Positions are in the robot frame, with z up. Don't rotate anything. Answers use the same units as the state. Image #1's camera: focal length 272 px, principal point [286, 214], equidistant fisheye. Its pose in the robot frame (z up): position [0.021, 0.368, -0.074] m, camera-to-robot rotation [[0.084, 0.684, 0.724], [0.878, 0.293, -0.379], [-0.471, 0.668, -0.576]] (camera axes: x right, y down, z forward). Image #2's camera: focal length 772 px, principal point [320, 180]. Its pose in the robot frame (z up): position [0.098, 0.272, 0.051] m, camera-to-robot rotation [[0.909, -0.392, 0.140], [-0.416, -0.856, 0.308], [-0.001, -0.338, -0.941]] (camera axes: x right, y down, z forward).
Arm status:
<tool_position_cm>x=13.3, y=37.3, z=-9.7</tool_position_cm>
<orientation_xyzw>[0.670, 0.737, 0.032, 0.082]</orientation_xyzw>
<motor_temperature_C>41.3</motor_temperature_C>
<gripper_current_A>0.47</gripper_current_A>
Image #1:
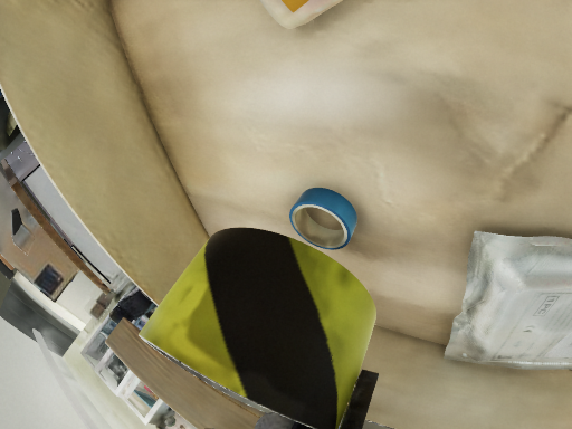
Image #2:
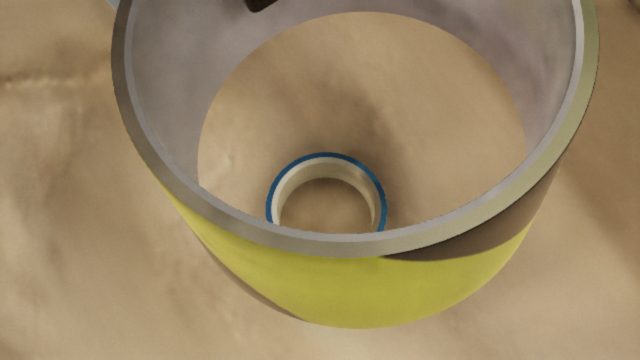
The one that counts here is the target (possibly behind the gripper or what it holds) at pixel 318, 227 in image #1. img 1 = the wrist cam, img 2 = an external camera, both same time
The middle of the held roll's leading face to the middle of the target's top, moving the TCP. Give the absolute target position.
x=12.5, y=37.4, z=-13.4
